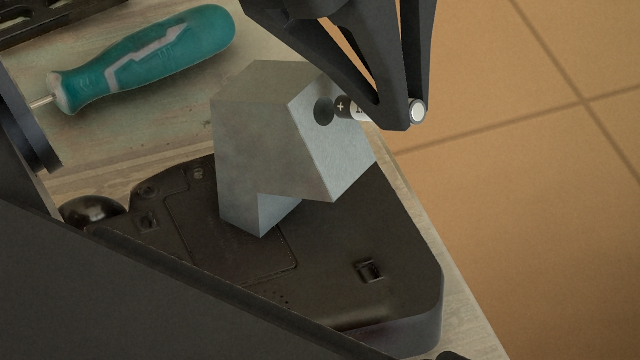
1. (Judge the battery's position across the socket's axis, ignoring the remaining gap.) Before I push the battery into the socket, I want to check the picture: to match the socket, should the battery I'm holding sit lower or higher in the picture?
lower
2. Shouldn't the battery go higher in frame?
No
